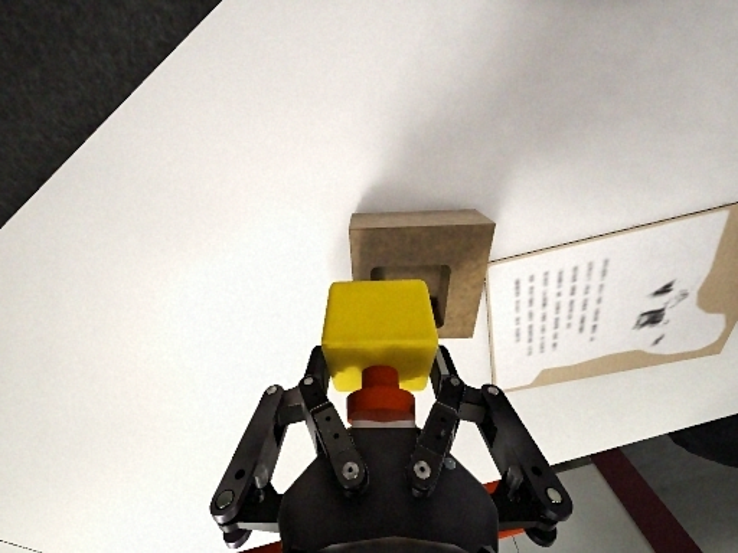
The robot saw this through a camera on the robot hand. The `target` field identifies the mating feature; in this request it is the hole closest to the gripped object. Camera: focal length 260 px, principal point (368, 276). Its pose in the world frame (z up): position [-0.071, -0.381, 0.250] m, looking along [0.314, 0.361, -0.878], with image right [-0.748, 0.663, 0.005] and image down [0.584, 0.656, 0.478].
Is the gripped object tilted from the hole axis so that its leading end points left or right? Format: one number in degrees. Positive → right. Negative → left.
3

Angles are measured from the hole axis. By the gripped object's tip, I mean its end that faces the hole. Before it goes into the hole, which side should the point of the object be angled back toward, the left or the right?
It should be angled back toward the left.

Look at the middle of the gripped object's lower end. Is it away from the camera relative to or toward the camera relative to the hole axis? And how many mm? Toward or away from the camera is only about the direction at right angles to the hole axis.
toward, 18.2 mm

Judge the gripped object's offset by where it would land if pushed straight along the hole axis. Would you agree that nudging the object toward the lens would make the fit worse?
Yes

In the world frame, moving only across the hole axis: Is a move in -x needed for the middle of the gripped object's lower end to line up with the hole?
yes

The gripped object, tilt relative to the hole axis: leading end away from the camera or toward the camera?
toward

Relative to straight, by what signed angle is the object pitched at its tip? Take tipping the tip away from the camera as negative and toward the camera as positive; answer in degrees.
+16°

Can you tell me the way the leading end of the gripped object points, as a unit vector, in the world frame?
[-0.19, -0.20, -0.96]

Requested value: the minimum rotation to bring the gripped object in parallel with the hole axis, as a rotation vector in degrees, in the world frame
[12, -11, 0]

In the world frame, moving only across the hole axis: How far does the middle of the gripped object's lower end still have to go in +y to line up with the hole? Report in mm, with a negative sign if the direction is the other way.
30.0
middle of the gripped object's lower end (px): (378, 307)
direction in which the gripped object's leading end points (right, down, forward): [0.00, -0.70, 0.71]
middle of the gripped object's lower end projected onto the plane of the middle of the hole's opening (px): (376, 287)
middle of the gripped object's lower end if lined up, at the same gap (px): (414, 320)
